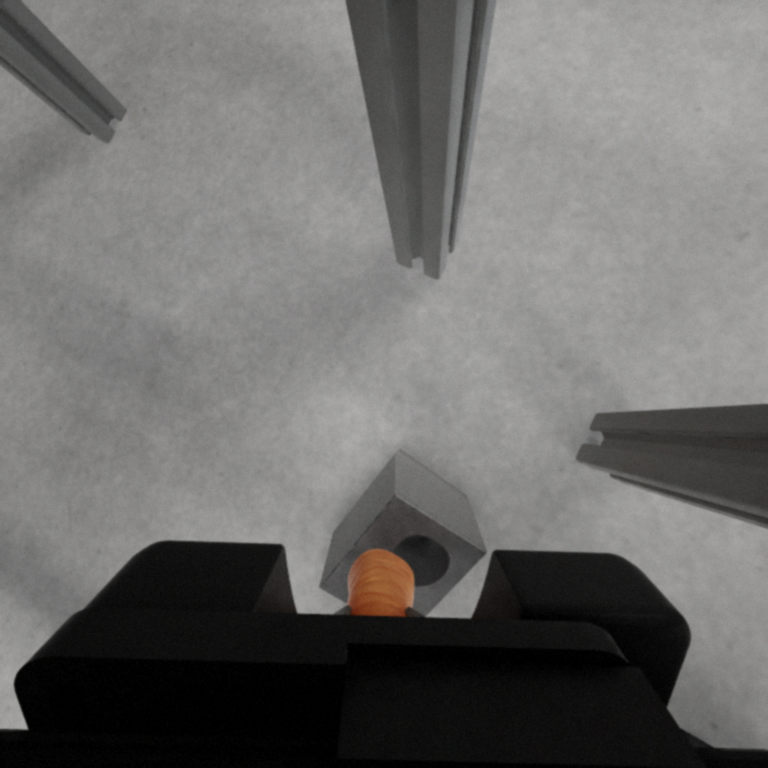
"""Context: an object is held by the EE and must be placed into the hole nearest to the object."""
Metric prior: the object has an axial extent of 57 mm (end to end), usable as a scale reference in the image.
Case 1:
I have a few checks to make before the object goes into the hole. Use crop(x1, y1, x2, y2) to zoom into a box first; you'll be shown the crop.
crop(290, 480, 550, 740)
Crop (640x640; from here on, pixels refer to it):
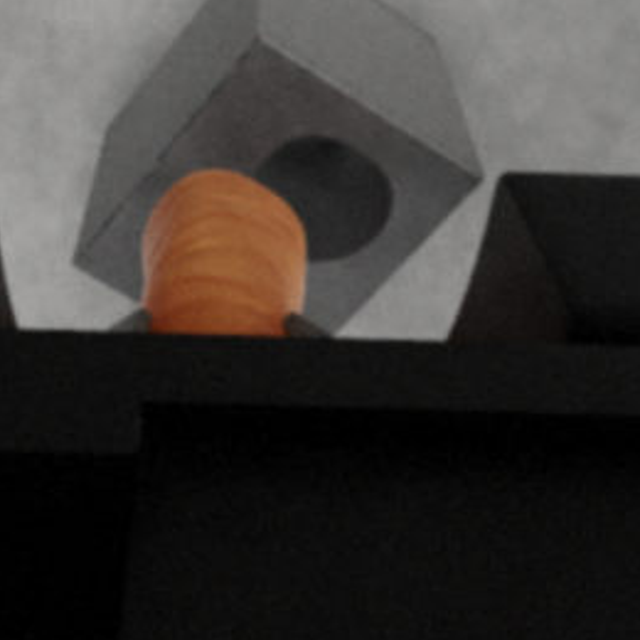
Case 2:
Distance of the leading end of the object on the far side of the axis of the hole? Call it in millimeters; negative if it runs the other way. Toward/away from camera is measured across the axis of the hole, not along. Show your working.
Leading end at [221, 239], hole at [315, 200]
Gap along the axis ≈ 21.3 mm
Pushed straight in, it lands at [225, 159]
Its miss has a component of 40.8 px nearer to the camera
Scale that way ≈ 3.82 px/mm
Offset = 40.8 / 3.82 = 10.7 mm
=> -10.7
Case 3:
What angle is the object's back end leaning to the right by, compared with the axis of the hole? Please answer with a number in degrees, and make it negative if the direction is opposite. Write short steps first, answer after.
Leading end at [221, 239]
20 mm back along its center line: [217, 325]
If it were straight, that would be at [215, 334]
The difference has a component of 1.6 px to the right
At about 5.9 px/mm, that's 1.6 / 5.9 = 0.3 mm
Its back end leans asin(0.3 / 20) = 1° that way, so its leading end points to the left
=> 1
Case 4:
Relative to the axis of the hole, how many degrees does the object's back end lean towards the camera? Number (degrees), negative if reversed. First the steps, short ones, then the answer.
If it were straight, the object would be seen about 45° from end-on
It's seen about 40° from end-on
Its back end leans 45 - 40 = 5° nearer to the camera, so its leading end points further from the camera
=> 5
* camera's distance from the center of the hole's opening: 20.9 cm
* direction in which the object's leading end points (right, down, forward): [0.02, -0.18, 0.98]
